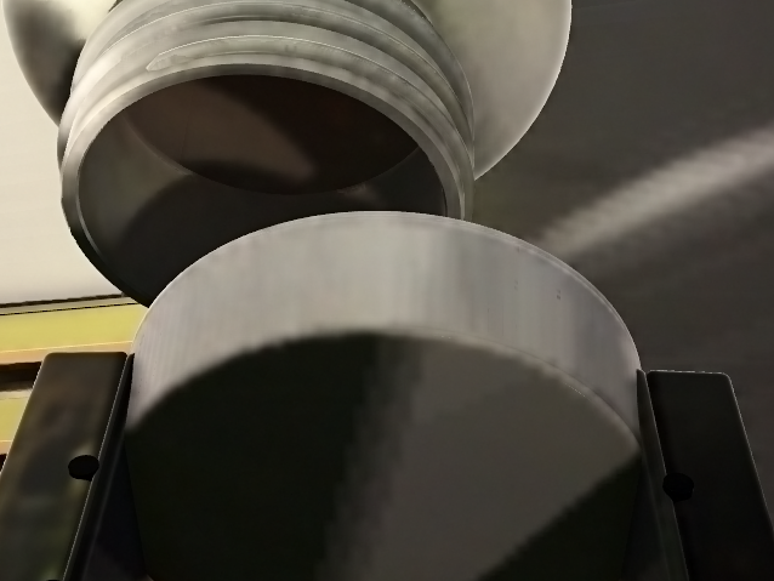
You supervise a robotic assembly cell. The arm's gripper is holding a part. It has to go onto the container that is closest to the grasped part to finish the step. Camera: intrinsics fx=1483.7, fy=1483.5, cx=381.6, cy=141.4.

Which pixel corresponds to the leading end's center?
[384, 396]
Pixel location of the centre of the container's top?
[260, 213]
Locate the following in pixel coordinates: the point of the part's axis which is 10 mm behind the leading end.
[380, 502]
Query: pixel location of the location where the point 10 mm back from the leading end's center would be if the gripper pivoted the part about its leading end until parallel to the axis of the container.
[379, 508]
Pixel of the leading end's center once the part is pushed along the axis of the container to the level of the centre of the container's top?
[390, 230]
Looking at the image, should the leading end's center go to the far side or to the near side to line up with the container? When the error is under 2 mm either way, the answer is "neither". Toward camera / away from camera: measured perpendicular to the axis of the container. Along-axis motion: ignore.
neither
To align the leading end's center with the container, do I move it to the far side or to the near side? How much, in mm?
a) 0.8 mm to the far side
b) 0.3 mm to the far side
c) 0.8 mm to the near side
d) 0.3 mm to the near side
c
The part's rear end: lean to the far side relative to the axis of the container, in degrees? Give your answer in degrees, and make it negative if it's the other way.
-4
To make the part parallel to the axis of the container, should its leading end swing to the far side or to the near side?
near side
